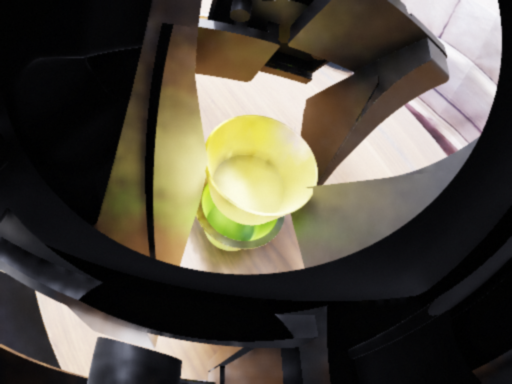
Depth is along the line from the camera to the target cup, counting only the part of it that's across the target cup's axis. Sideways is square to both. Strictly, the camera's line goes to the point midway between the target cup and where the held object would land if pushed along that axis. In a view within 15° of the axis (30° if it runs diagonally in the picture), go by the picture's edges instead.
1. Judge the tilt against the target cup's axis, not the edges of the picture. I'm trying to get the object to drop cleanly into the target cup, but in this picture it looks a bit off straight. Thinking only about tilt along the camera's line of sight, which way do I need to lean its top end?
Away from the camera
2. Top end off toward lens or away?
toward
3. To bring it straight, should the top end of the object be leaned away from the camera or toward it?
Lean it 7 degrees away from the camera.
